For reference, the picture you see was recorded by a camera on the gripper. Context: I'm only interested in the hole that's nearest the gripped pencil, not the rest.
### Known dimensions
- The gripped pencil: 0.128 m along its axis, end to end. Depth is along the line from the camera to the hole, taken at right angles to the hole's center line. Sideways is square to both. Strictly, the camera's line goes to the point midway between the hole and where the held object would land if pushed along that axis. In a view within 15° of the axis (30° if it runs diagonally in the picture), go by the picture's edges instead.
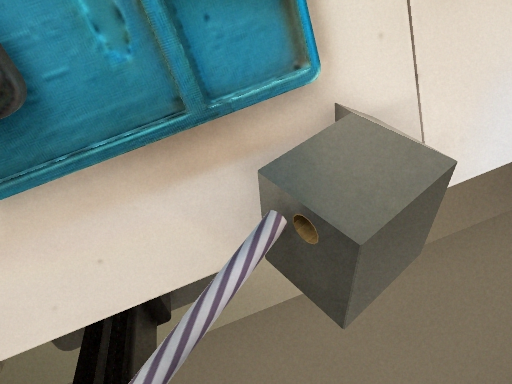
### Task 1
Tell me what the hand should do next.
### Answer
Tilt the gripped pencil's tail end 14.7° toward the top of the picture, pivoting on its leading end. Shift the gripped pencil 7.6 mm toward the bottom of the picture and 4.7 mm to the near side. Then guide it straight in.
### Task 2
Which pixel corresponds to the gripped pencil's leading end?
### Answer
[277, 218]
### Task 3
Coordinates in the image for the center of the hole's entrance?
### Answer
[305, 229]
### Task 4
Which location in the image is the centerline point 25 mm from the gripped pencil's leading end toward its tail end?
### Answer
[228, 281]
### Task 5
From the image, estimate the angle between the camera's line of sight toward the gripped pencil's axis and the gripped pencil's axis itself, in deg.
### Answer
64.3
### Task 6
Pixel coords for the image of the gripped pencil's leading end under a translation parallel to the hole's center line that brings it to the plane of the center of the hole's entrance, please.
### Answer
[284, 213]
